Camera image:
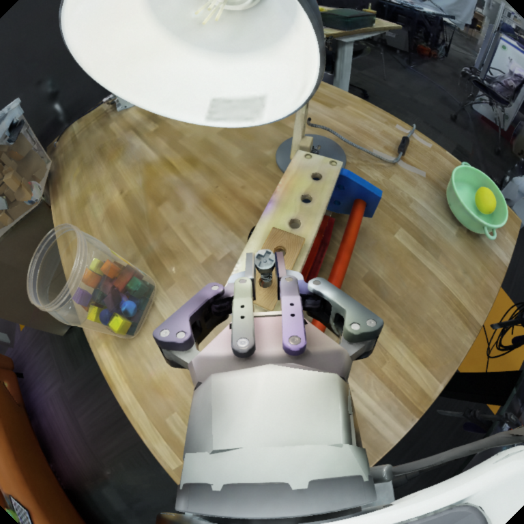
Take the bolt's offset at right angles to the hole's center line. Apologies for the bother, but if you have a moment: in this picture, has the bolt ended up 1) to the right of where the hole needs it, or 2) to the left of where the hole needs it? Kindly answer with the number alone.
1
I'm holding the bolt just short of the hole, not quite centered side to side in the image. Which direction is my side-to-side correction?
Leftward.
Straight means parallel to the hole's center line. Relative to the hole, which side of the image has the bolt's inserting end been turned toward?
Left
